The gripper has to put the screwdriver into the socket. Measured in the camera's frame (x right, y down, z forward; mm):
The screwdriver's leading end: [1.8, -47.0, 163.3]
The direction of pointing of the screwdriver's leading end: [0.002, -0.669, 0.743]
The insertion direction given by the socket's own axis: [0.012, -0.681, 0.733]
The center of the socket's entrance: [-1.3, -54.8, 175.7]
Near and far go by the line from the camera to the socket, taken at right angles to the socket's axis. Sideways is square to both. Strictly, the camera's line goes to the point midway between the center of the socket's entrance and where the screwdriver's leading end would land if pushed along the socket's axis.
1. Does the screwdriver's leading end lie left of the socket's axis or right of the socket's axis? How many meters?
0.0032 m right
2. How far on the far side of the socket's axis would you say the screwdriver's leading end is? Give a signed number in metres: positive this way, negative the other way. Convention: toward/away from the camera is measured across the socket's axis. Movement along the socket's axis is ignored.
-0.0028
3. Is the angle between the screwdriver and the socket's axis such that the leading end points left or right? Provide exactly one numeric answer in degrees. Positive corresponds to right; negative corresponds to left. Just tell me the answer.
-1
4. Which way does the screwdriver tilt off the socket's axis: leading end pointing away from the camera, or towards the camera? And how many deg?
1° away
